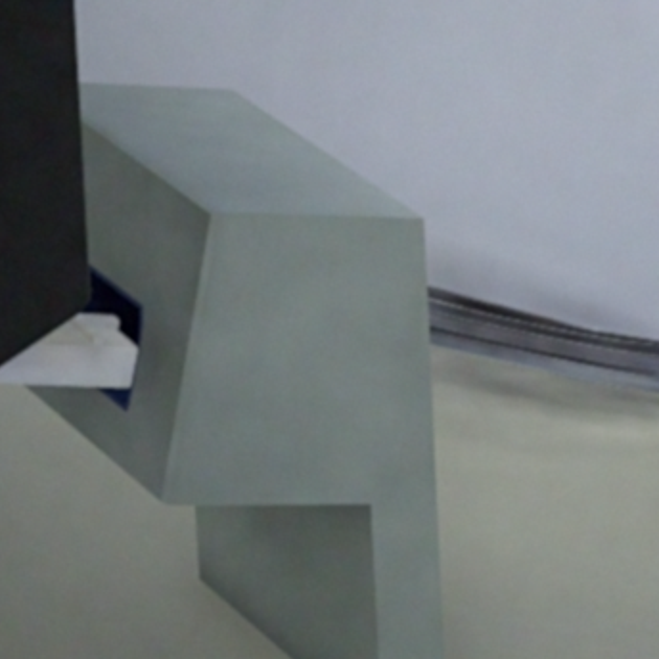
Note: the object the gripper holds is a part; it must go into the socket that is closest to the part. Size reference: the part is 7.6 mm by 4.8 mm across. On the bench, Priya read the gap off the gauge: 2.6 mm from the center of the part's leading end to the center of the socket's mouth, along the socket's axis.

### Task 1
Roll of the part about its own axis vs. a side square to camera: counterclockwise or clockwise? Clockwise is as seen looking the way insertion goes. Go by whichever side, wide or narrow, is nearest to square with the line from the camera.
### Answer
Clockwise
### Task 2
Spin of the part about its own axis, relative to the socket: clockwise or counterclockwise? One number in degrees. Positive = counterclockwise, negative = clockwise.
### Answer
-0.5
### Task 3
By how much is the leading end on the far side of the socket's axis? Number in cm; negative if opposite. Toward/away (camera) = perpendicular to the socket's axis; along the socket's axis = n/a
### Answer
-0.92
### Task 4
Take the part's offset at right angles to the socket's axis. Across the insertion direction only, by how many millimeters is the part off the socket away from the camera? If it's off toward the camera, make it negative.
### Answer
-9.2 mm
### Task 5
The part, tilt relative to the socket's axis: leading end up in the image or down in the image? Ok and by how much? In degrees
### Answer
Down, 1.2°
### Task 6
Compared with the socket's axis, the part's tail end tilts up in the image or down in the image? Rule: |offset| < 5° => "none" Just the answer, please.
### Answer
none
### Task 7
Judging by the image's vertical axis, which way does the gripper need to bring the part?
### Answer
Up
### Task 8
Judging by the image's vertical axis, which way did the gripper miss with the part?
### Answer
Down
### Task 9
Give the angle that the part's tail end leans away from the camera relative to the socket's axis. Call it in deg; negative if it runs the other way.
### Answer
+0.8
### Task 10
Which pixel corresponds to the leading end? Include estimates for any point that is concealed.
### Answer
(125, 351)
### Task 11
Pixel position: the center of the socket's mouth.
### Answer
(107, 337)
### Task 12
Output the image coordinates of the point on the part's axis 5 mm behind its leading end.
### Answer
(77, 350)
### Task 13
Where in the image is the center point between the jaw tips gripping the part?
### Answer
(9, 333)
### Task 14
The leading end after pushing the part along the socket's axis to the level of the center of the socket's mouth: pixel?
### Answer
(149, 352)
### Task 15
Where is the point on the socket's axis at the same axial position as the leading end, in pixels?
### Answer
(83, 337)
